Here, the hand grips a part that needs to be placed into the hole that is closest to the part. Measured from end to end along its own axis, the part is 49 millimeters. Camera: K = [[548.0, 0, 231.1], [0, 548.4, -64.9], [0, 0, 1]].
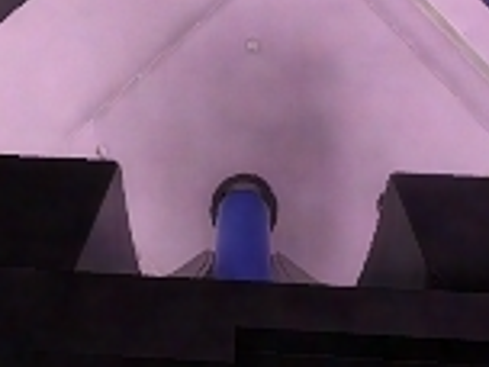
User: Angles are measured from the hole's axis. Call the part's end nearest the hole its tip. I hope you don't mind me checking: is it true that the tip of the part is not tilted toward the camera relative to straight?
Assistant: No
